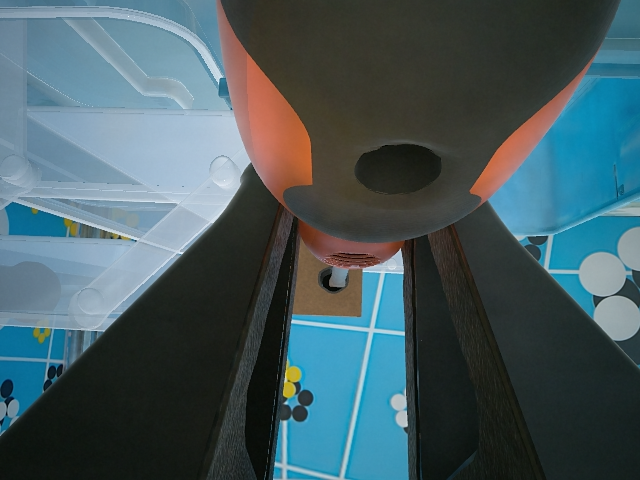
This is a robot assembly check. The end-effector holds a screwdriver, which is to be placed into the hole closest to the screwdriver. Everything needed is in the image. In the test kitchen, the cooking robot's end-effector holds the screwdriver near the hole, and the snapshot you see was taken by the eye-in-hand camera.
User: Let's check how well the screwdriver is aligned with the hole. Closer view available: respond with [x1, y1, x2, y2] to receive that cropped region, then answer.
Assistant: [300, 250, 400, 350]
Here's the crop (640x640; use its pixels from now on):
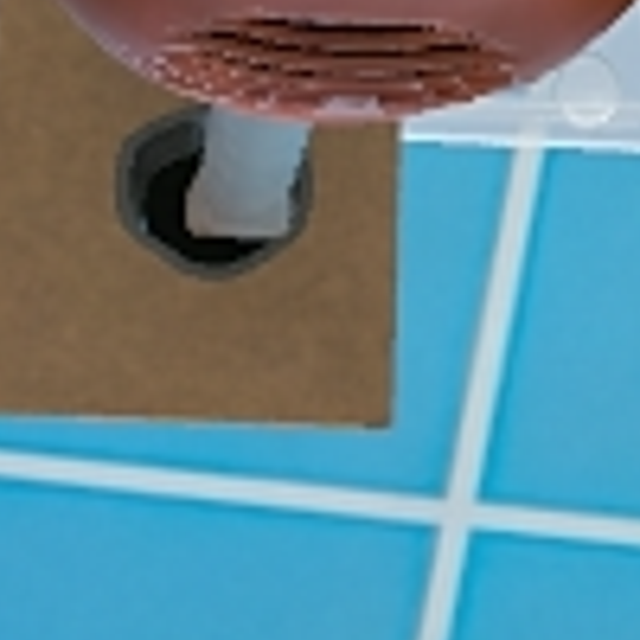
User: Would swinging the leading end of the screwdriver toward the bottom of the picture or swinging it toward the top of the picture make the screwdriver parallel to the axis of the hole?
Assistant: up
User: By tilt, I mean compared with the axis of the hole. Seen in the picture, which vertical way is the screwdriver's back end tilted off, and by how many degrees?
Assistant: Up, 5°
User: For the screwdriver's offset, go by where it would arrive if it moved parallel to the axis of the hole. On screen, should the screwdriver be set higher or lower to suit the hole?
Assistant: higher
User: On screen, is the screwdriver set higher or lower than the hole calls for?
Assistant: lower
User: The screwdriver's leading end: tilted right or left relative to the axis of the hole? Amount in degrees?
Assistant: left, 2°
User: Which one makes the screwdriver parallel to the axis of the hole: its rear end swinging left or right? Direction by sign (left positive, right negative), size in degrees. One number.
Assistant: 2
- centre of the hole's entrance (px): (213, 185)
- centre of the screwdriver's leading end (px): (233, 231)
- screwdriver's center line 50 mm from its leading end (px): (263, 91)
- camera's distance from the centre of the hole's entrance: 22.9 cm
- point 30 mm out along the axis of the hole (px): (208, 154)
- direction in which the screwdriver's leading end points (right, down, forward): [0.00, 0.21, 0.98]
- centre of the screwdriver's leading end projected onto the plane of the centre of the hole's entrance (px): (233, 231)
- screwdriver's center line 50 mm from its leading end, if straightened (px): (230, 186)
